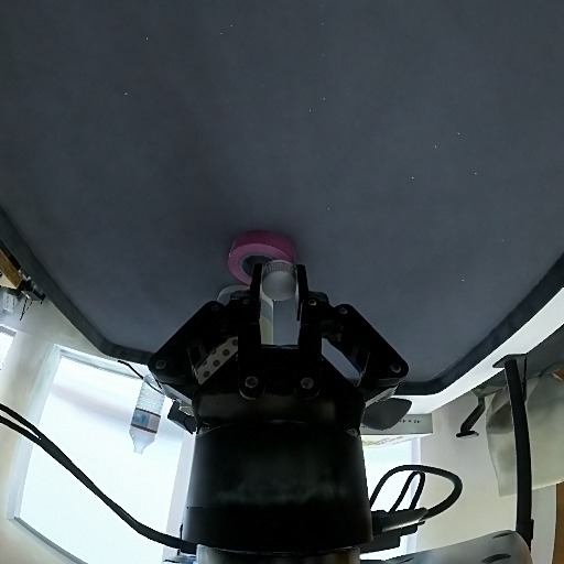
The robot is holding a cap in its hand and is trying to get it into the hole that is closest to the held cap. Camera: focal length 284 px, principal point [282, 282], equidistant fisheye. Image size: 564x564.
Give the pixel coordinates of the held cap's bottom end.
[279, 275]
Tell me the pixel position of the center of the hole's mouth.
[260, 268]
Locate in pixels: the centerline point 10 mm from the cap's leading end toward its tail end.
[279, 282]
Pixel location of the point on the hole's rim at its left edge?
[241, 264]
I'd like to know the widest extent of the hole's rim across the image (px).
38
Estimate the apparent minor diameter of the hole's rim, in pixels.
24
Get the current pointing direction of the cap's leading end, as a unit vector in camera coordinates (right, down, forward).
[-0.01, -0.54, 0.84]
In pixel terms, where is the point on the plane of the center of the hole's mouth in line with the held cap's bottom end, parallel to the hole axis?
[280, 269]
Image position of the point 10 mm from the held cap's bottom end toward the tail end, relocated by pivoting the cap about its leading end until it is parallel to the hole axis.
[277, 285]
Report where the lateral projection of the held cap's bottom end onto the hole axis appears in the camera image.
[259, 273]
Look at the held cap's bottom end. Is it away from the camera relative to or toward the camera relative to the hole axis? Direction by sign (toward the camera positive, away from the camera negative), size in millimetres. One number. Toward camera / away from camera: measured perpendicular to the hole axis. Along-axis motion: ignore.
2
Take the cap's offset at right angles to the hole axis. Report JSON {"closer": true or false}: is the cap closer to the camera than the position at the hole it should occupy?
{"closer": true}
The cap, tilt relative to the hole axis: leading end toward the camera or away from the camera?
Away
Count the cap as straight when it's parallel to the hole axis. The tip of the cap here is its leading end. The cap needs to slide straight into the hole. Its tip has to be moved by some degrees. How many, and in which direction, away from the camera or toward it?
20 degrees, toward the camera.
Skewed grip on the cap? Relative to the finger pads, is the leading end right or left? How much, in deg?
0°
